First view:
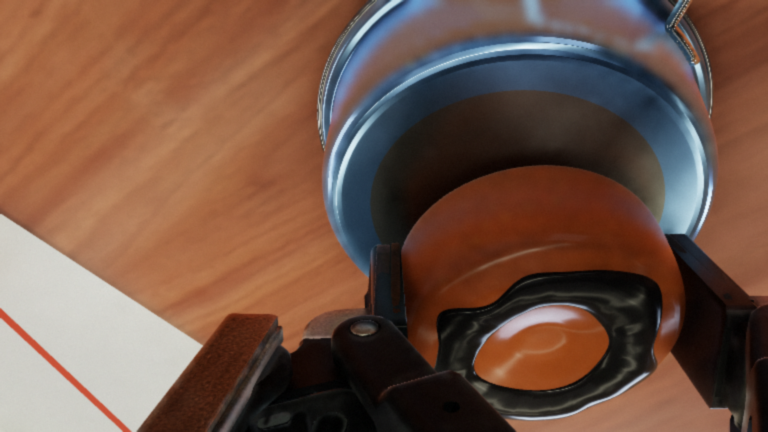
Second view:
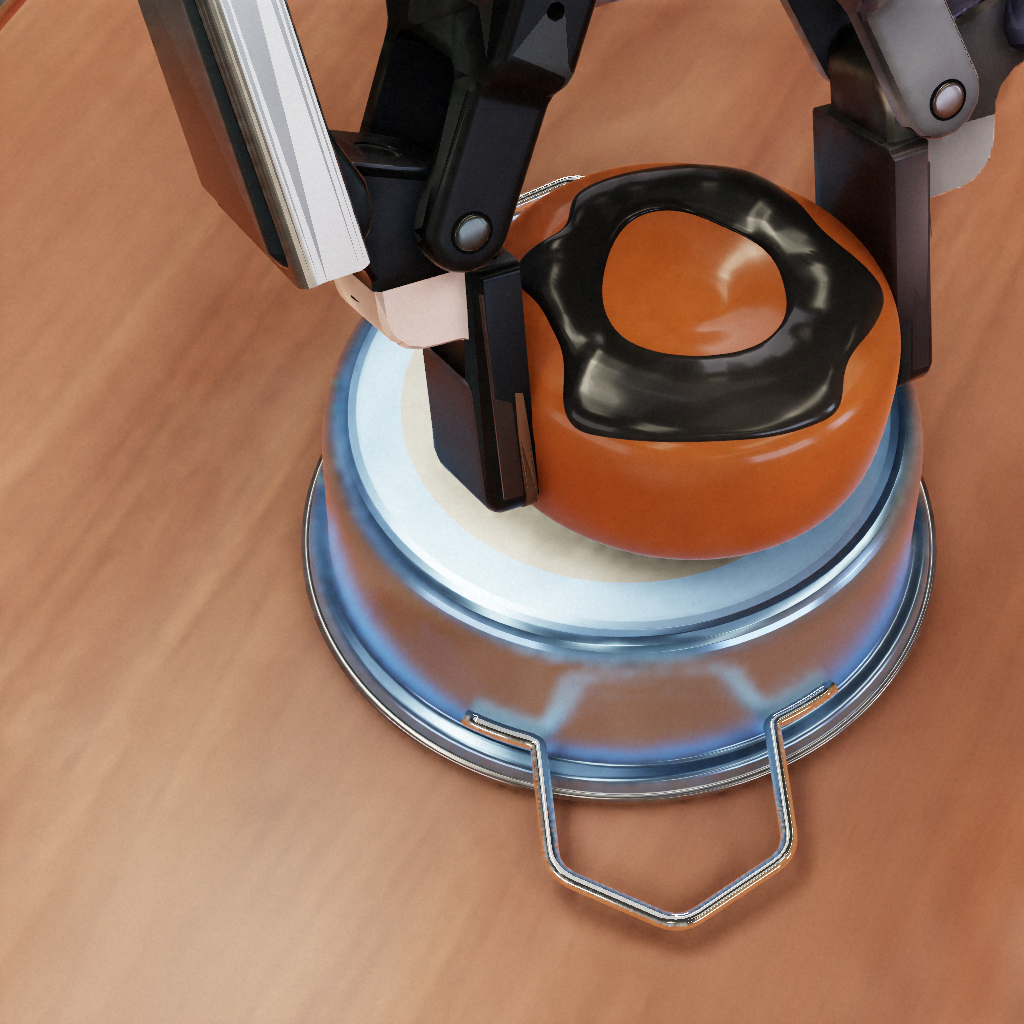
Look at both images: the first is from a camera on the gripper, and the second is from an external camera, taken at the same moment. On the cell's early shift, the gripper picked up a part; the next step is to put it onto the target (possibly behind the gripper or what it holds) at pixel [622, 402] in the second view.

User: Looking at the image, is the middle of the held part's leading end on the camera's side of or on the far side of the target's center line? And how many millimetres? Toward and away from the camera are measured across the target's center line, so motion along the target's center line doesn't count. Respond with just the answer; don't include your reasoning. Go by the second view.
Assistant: Camera's side, 6.5 mm
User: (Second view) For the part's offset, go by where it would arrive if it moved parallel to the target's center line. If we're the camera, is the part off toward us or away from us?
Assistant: toward us
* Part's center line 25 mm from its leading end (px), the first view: [544, 348]
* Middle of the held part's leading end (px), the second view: [672, 410]
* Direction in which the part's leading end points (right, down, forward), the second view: [-0.07, 0.65, 0.76]
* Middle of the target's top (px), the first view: [513, 212]
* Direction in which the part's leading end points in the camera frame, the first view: [-0.01, -0.67, 0.74]
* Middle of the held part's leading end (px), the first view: [525, 261]
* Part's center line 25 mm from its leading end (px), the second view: [693, 286]
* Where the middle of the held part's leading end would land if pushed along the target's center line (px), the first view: [523, 241]
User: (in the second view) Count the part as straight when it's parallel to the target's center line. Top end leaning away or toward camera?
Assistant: away
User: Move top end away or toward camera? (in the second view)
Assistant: toward
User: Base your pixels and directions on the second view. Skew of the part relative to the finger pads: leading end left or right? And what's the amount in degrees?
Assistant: 0.0°
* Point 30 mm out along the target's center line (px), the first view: [520, 314]
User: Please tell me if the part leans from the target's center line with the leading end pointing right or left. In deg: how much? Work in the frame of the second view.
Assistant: Left, 4.2°
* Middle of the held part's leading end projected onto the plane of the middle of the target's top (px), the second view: [670, 439]
